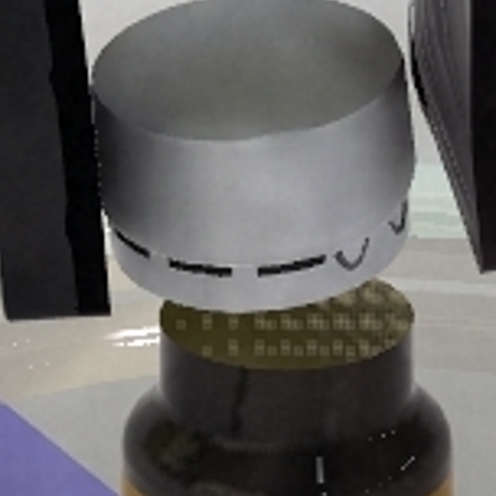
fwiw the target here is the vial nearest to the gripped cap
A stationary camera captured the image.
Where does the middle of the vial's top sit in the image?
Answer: (286, 314)
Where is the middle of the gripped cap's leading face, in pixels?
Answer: (260, 232)
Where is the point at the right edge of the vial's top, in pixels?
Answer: (415, 314)
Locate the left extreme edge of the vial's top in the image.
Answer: (157, 315)
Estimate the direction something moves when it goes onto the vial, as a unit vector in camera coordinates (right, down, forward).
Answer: [0.01, 0.93, 0.38]
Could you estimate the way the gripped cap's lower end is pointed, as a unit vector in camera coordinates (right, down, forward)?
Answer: [0.08, 0.87, 0.50]
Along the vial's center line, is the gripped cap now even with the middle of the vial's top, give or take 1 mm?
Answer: no
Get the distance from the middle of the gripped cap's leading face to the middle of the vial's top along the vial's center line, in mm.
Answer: 8.8 mm
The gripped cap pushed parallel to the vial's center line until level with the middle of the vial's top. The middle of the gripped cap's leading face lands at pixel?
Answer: (261, 348)
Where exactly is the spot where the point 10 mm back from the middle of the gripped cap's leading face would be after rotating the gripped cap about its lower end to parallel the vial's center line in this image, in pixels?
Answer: (259, 97)
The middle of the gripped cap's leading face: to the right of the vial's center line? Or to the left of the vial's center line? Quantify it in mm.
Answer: left, 1.8 mm
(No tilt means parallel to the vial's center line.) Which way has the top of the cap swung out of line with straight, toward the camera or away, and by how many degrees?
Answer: Toward the camera, 8°
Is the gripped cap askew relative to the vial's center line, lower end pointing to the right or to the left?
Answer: right
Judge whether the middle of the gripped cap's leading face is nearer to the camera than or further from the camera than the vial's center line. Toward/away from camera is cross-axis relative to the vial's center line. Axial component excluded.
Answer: nearer
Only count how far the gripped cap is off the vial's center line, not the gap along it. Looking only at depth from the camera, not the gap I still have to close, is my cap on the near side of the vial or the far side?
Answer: It's on the near side.
